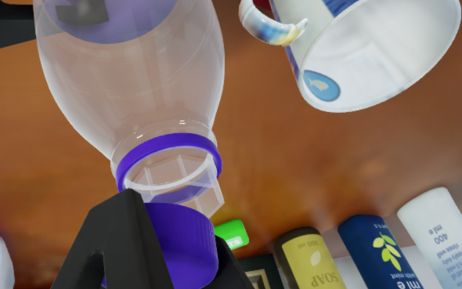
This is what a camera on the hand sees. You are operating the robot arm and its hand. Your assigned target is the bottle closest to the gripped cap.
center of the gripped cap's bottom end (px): (154, 232)
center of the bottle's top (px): (180, 209)
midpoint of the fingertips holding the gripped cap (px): (160, 222)
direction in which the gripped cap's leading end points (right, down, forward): [-0.02, -0.77, 0.64]
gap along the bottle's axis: 4.8 mm
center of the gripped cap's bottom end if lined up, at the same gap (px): (184, 225)
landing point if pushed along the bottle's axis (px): (150, 216)
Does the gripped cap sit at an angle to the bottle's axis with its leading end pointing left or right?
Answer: right
